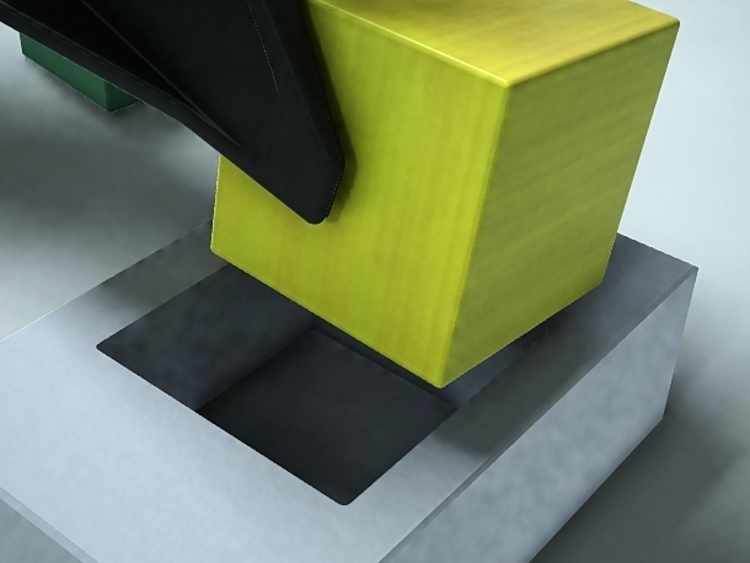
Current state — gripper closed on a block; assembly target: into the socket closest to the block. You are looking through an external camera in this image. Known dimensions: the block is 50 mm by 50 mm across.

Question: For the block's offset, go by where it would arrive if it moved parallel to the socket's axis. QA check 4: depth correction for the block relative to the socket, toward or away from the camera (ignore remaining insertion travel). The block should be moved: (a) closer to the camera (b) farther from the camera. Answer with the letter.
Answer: a

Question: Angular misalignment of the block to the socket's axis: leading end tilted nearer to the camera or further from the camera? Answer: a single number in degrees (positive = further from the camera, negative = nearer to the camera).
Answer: -5.0

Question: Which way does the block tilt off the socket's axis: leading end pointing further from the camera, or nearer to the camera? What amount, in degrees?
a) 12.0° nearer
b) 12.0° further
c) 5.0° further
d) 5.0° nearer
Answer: d

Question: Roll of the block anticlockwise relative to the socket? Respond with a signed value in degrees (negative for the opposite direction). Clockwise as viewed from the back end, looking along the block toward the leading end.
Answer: -0.6

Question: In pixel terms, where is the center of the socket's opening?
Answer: (326, 337)

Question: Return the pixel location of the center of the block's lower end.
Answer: (410, 269)

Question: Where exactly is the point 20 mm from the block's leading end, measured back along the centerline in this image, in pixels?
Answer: (431, 167)

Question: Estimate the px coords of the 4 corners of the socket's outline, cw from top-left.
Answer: (93, 346), (312, 212), (550, 328), (345, 508)

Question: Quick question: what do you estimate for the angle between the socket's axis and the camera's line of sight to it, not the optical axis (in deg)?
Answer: 50.8

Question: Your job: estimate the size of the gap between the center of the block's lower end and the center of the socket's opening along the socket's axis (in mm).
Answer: 7.2

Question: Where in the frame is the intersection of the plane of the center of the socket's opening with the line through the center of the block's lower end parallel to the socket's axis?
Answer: (408, 301)

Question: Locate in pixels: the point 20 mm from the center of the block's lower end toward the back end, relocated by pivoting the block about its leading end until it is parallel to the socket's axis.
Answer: (416, 170)

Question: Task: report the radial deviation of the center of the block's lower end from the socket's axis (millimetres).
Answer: 17.9
